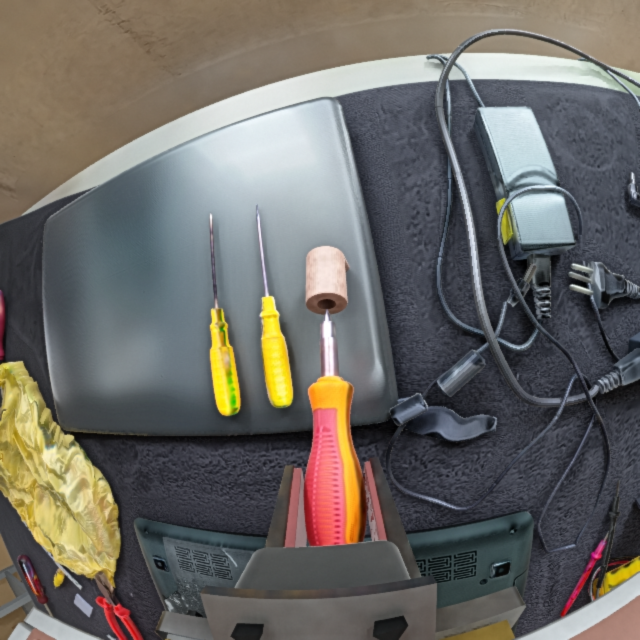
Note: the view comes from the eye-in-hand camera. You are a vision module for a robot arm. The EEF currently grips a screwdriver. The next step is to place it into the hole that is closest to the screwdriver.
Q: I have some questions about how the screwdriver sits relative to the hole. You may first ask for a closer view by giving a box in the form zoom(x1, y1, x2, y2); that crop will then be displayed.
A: zoom(250, 270, 360, 380)
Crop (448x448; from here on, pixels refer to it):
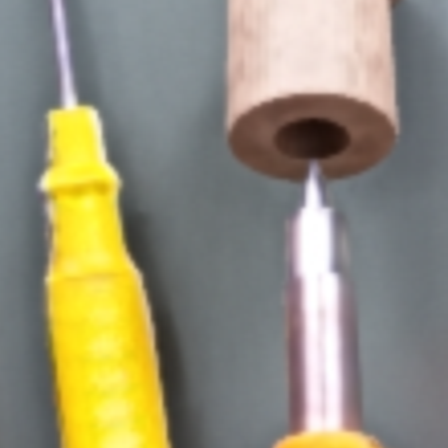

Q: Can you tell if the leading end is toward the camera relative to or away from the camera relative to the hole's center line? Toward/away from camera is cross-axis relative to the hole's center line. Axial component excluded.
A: Toward

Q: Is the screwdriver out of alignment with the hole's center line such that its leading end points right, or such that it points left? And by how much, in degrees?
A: 1° left

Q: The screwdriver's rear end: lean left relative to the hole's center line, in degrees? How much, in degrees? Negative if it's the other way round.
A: -1

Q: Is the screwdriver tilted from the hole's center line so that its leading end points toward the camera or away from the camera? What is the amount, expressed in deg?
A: 1° toward

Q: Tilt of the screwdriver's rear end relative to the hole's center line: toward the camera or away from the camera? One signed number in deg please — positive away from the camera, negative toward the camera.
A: +1

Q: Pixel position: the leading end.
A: (313, 162)

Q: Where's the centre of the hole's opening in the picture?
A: (312, 139)

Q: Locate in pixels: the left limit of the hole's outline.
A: (273, 140)

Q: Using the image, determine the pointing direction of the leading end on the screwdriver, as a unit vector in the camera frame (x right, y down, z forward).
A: [-0.03, -0.88, 0.48]

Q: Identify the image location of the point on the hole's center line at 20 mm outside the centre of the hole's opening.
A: (316, 287)

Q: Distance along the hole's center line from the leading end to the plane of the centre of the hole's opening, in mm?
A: 6 mm

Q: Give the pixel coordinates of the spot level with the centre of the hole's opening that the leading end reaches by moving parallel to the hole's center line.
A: (312, 122)
